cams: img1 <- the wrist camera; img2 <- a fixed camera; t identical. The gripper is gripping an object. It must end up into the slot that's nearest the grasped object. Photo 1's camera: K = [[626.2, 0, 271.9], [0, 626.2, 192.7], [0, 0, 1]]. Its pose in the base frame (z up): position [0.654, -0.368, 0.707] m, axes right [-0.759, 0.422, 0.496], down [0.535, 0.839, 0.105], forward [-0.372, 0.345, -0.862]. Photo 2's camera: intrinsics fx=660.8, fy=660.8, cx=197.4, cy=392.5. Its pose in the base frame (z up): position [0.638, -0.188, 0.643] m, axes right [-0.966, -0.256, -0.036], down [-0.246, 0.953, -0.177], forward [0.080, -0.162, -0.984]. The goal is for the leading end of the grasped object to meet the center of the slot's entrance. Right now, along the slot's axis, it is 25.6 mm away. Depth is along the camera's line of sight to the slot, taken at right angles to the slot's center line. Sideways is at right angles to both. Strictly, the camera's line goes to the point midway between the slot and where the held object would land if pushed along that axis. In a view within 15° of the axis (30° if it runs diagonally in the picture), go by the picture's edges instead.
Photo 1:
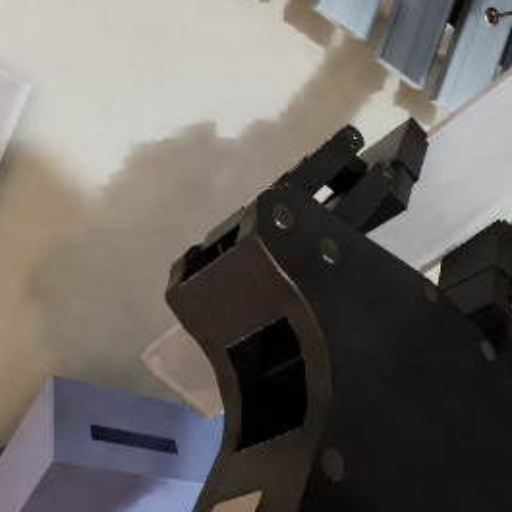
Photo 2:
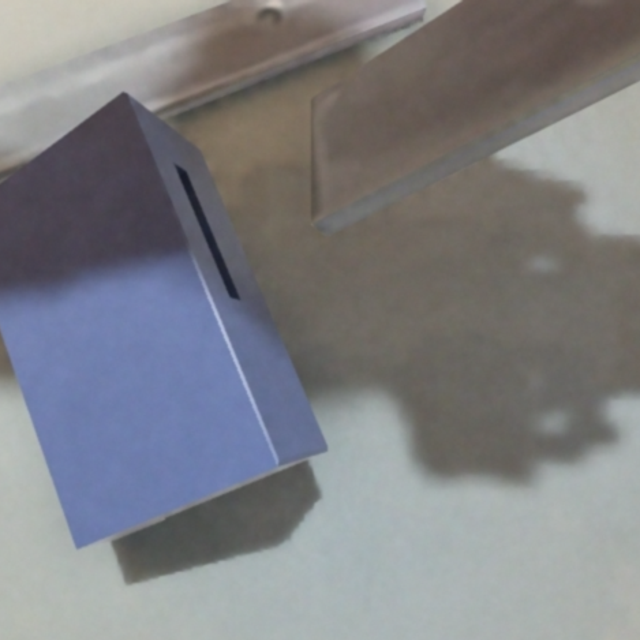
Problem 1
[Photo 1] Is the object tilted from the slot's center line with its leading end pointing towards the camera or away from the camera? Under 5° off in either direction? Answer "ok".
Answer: away
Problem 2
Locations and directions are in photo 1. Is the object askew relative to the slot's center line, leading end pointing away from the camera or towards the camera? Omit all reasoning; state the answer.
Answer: away
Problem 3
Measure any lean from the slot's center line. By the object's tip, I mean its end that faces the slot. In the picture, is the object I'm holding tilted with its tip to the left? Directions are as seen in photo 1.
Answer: Yes
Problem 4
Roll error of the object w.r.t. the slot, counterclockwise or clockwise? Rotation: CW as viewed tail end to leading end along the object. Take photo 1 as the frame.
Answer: clockwise
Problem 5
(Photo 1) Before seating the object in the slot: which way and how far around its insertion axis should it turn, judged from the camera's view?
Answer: counterclockwise 24.5°
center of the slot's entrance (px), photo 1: [135, 439]
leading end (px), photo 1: [174, 387]
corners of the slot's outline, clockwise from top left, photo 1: [90, 424], [175, 440], [178, 454], [91, 439]
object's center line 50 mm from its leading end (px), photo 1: [282, 310]
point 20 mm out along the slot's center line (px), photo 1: [164, 398]
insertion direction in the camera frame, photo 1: [-0.54, 0.79, 0.28]
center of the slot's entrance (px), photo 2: [207, 231]
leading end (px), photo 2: [314, 168]
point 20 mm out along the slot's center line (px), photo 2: [289, 181]
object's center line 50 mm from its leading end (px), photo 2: [594, 8]
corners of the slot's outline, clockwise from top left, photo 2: [173, 162], [186, 171], [241, 301], [229, 297]
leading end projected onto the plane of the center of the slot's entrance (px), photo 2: [207, 233]
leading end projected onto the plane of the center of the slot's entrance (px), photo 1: [136, 440]
